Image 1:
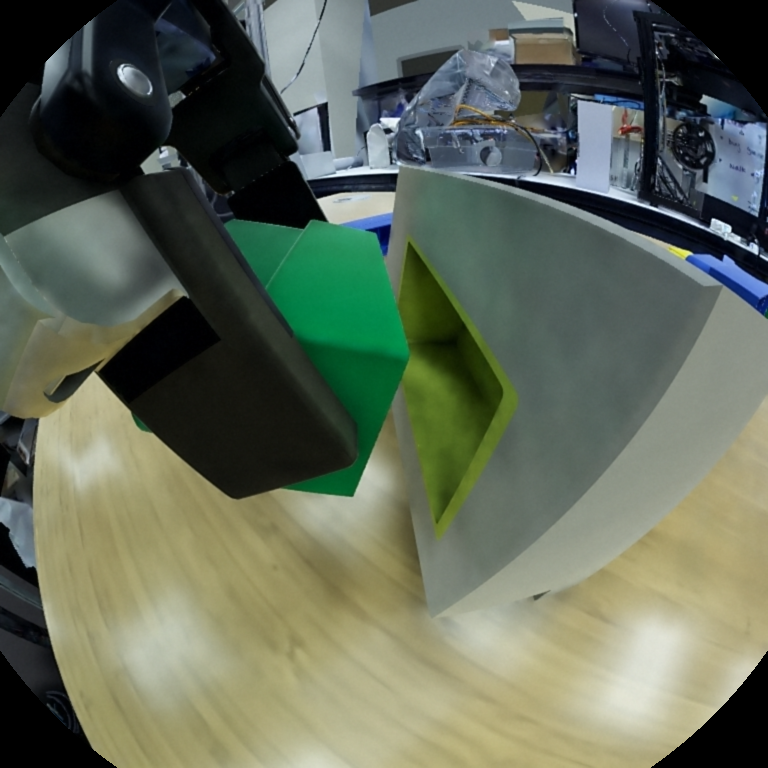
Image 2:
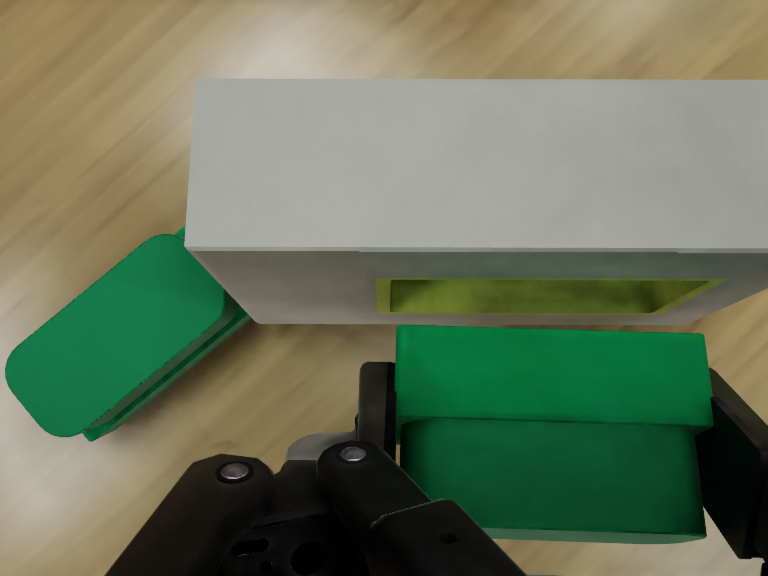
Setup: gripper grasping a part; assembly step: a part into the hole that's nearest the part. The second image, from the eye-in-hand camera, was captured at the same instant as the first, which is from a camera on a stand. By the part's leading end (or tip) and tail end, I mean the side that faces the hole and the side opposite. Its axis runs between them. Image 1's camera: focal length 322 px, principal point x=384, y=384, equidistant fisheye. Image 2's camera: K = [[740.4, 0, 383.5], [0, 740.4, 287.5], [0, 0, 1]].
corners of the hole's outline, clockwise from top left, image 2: x=390, y=279, x=710, y=280, x=651, y=313, x=389, y=312
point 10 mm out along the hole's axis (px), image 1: x=379, y=351

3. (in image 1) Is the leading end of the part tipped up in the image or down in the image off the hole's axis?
down

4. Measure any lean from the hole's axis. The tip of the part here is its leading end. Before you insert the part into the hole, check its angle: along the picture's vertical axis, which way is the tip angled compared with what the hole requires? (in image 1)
Down
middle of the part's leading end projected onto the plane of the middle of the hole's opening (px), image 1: x=424, y=335
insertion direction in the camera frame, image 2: [0.00, -0.97, 0.23]
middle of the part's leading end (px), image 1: x=366, y=332
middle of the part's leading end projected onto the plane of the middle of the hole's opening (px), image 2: x=534, y=293
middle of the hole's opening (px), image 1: x=422, y=353

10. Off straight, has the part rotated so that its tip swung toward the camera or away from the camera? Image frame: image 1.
Away from the camera
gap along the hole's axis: 13.2 mm
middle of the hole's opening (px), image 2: x=534, y=298
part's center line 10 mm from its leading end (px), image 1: x=321, y=323
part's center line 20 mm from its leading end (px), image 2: x=540, y=441
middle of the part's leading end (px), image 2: x=536, y=351
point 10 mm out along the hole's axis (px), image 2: x=536, y=340

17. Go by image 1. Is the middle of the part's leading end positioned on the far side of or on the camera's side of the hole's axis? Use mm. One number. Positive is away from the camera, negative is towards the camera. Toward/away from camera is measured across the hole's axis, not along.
-1.6

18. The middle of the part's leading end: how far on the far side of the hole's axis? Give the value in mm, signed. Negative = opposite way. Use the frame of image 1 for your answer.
-1.6
